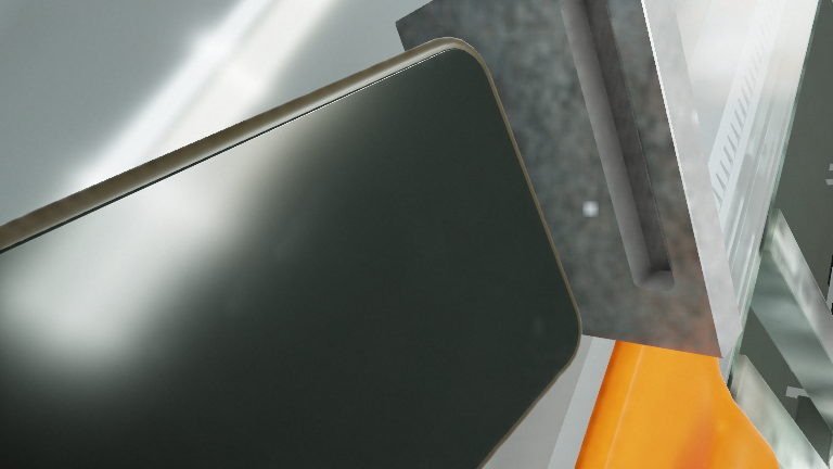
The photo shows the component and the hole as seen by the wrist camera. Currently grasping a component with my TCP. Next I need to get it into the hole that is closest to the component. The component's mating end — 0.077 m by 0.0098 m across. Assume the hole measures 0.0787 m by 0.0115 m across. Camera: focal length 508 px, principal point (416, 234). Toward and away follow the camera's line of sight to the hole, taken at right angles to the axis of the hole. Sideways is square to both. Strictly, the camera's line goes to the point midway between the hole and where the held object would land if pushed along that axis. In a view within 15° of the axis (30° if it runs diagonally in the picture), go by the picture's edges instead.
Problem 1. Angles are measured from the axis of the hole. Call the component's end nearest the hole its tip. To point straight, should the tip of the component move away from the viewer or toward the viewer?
away
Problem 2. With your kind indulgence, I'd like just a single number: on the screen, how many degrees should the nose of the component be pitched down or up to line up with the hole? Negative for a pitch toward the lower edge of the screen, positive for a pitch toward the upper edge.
-2°
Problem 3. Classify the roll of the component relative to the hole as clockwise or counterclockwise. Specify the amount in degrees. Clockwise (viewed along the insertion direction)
Counterclockwise, 1 deg
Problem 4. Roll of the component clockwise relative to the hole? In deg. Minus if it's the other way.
-1
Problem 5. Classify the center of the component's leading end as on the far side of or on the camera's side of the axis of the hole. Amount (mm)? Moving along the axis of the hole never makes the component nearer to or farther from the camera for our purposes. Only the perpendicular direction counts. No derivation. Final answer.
Far side, 4.4 mm
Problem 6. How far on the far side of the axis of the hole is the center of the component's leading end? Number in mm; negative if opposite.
4.4
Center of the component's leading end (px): (524, 200)
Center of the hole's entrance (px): (620, 153)
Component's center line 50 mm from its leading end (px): (354, 332)
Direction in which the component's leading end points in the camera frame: [0.70, -0.49, 0.53]
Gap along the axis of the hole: 32.3 mm
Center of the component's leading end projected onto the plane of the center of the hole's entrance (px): (598, 149)
